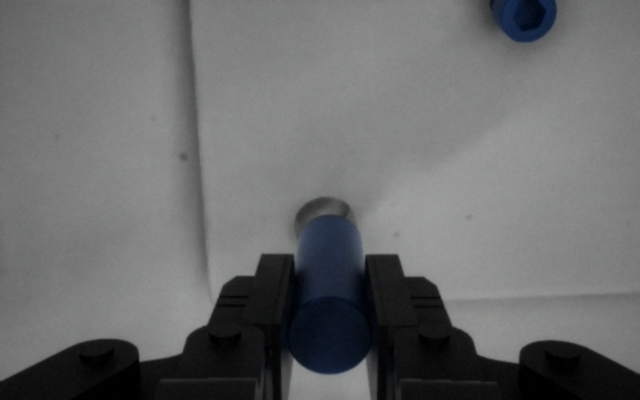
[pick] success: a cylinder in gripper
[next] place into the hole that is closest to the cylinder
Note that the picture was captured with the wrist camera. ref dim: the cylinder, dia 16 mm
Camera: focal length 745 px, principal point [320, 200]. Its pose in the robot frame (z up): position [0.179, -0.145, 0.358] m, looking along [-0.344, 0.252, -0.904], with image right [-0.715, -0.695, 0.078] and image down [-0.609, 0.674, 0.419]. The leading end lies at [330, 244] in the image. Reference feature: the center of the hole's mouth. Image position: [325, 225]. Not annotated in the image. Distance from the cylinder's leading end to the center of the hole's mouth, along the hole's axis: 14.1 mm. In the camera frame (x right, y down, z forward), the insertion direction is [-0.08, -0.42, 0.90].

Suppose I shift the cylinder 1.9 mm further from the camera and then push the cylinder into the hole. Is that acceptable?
No. Tilt the cylinder's rear end 4° to the right and 9° further from the camera, pivoting on its leading end. Then make that move, and slide it straight in.

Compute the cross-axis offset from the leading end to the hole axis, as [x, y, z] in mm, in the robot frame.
[-1.4, 1.4, 0.0]

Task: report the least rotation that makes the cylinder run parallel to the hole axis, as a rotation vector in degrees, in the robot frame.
[-2, -10, 0]

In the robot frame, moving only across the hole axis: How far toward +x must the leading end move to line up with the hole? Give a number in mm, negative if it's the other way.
-1.4

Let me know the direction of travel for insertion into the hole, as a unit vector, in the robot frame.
[0.00, 0.00, -1.00]
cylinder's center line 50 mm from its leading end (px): [329, 336]
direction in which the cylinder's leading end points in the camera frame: [0.01, -0.28, 0.96]
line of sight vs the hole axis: 27°
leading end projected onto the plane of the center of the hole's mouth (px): [325, 219]
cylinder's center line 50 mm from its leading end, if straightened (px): [354, 370]
